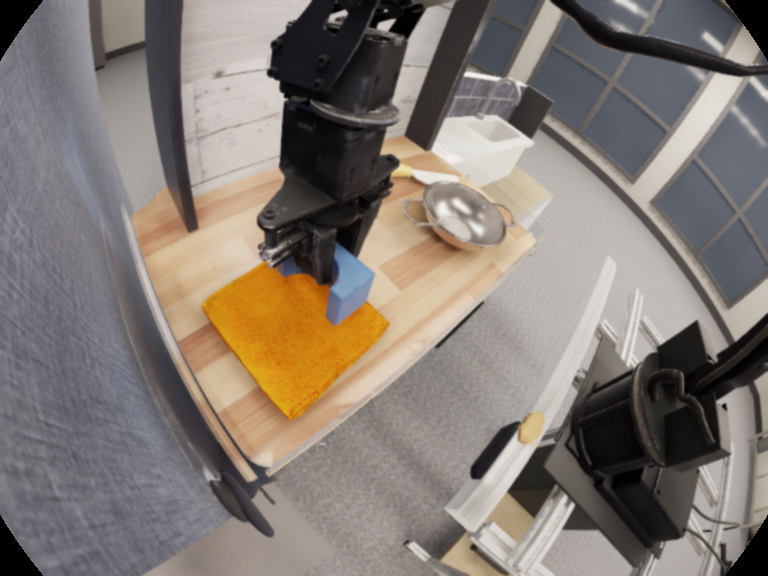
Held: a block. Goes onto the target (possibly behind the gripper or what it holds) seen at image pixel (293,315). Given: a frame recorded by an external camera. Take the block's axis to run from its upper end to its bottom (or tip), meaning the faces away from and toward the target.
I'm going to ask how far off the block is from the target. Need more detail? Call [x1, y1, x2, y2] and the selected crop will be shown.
[80, 110, 470, 500]
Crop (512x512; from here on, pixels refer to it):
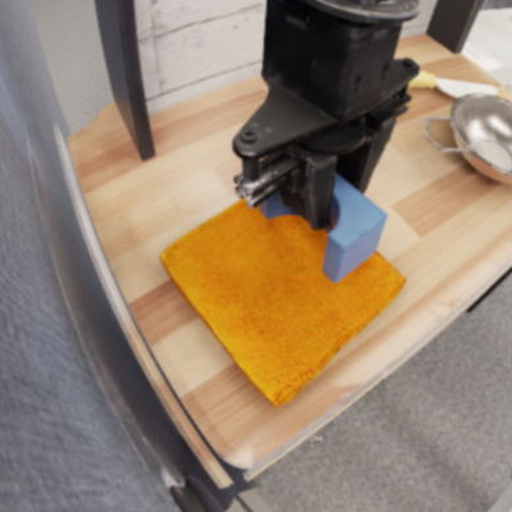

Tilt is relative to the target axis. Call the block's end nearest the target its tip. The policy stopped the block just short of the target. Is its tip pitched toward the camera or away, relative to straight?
Its tip is pitched toward the camera.

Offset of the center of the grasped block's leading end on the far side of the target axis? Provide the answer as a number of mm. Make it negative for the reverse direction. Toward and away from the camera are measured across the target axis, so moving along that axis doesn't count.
+12.0

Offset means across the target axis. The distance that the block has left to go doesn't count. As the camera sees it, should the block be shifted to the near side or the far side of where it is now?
the near side

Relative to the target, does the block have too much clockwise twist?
Yes.

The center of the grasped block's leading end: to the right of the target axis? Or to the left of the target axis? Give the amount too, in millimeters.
Right, 16.6 mm

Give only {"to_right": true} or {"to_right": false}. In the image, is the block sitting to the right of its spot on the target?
{"to_right": true}

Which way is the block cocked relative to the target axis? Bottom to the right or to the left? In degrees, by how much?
Right, 2°

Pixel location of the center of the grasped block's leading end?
[315, 231]

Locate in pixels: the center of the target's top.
[280, 269]

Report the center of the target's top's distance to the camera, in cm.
22.1 cm

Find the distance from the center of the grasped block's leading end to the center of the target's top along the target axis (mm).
22.6 mm

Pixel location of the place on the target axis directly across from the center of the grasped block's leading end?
[281, 247]

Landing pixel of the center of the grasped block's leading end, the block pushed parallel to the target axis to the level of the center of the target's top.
[312, 253]
